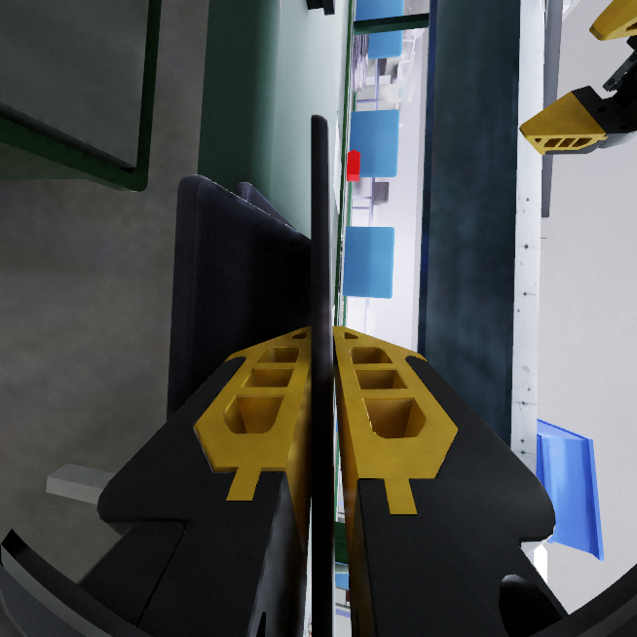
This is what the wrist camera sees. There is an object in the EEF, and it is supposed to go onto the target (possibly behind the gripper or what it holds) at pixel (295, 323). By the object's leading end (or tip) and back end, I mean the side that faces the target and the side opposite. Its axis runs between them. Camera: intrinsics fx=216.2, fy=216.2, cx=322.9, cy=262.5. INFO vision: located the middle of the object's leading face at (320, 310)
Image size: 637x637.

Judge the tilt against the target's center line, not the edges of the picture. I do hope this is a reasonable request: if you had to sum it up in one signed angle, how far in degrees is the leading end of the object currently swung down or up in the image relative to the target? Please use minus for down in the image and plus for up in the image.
-5°

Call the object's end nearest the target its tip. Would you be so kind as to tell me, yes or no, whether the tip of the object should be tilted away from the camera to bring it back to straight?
Yes

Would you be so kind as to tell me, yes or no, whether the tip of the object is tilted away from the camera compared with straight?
No

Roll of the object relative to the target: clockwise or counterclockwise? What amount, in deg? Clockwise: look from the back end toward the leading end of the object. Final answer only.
clockwise, 5°

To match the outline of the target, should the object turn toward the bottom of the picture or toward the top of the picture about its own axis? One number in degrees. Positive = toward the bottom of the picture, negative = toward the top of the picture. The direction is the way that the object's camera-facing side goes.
5

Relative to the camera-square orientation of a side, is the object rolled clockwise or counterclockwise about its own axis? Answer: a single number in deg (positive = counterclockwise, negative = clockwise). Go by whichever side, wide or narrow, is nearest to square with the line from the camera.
6
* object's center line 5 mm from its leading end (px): (326, 310)
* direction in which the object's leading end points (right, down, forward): [-1.00, 0.01, 0.01]
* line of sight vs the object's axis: 89°
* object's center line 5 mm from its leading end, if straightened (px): (326, 310)
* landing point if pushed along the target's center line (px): (296, 308)
